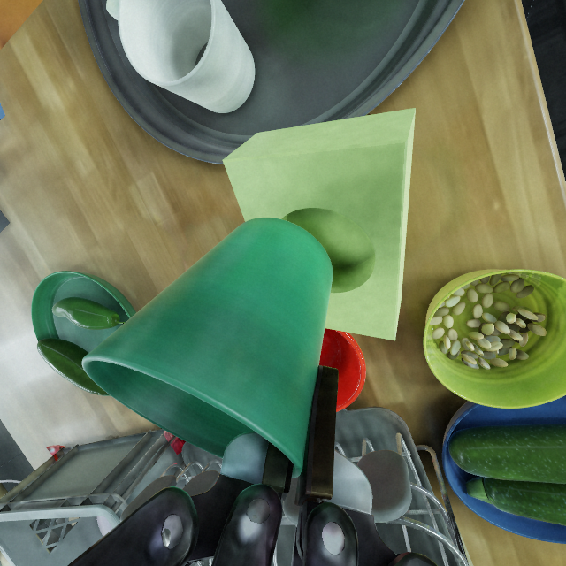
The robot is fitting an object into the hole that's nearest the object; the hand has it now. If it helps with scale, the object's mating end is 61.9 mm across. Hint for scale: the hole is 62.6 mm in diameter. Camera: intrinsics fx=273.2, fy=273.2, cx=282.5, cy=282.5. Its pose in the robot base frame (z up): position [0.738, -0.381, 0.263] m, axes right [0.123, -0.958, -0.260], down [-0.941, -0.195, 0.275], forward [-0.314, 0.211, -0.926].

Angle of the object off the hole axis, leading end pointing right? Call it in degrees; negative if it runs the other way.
-1.5

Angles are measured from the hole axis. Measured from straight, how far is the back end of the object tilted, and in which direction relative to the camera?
1.6°, toward the camera

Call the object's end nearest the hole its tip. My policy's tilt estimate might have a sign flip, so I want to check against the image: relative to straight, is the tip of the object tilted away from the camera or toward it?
The tip is tilted away from the camera.

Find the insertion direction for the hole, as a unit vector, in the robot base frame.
[0.49, -0.09, -0.87]

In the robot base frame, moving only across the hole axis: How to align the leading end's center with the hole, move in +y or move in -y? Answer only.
-y

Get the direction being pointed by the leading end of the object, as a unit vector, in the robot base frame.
[0.48, -0.06, -0.88]

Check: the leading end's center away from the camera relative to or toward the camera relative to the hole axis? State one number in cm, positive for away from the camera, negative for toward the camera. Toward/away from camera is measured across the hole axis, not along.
-0.58

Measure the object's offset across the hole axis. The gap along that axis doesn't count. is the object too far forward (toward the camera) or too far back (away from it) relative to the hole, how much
too far forward, 5.8 mm

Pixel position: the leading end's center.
(280, 263)

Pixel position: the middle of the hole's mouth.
(320, 255)

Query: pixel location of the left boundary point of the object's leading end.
(232, 239)

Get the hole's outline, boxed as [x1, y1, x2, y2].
[271, 207, 375, 292]

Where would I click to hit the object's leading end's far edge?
(266, 292)

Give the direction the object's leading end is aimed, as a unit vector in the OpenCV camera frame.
[0.35, -0.68, 0.65]

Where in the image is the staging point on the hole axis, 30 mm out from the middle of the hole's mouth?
(303, 291)

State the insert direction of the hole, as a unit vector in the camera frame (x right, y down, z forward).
[0.38, -0.68, 0.63]

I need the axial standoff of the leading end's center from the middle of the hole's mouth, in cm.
2.56 cm

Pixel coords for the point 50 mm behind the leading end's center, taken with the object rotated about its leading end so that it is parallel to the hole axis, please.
(232, 342)

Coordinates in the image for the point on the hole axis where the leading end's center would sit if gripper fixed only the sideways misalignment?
(306, 285)

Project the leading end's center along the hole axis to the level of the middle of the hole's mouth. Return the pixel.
(297, 234)
